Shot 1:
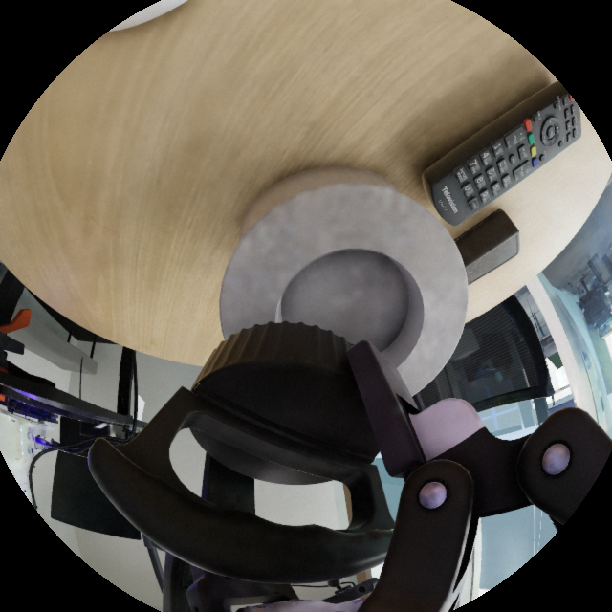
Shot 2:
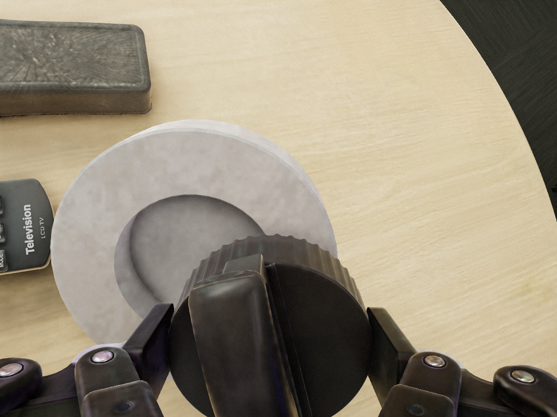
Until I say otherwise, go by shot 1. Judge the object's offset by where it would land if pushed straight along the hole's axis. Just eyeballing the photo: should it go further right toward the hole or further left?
It should go further right.
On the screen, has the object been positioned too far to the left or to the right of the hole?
It has been positioned too far to the left.
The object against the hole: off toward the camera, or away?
away
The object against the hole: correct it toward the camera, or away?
toward the camera
